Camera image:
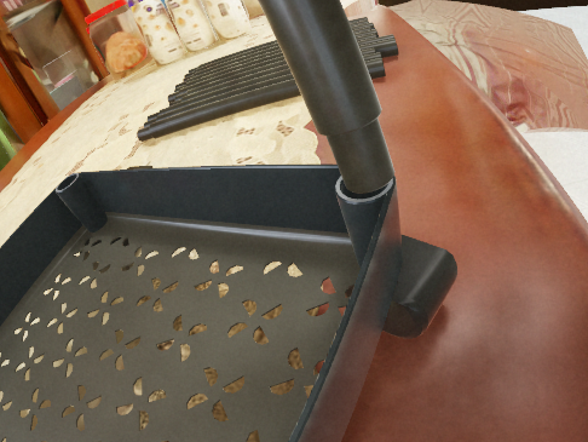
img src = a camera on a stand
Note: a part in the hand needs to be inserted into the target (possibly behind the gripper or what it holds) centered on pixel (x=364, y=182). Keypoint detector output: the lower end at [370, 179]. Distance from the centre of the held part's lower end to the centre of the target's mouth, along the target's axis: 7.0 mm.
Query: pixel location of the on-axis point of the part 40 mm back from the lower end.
[313, 32]

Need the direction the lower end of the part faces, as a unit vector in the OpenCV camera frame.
[0.42, 0.79, 0.45]

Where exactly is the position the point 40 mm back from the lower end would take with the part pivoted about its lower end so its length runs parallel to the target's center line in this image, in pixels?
[332, 31]

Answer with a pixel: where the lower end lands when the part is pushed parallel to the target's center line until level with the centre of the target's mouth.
[374, 200]

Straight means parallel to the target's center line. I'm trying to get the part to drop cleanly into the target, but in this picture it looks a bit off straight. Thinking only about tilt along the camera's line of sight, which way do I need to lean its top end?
Toward the camera

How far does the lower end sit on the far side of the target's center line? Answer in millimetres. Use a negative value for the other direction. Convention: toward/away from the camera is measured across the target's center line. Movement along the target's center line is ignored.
-8.7

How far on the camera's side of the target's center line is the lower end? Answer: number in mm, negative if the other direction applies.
+8.7
